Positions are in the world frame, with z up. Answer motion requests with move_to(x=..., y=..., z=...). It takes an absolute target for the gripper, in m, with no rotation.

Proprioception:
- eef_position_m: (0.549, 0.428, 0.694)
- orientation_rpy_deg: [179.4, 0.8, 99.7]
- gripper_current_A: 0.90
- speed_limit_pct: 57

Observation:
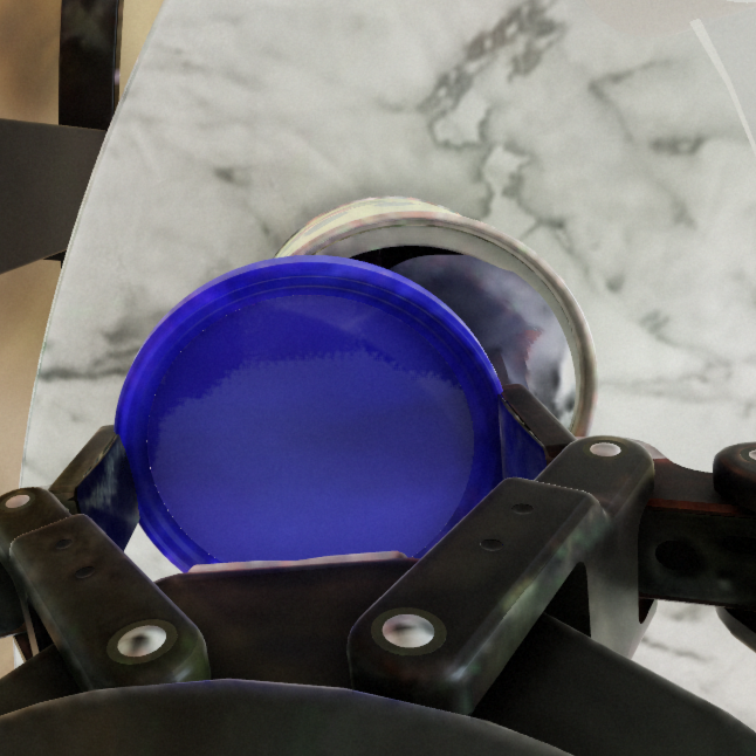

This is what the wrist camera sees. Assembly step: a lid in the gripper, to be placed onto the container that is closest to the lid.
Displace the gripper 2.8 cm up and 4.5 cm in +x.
move_to(x=0.594, y=0.428, z=0.722)
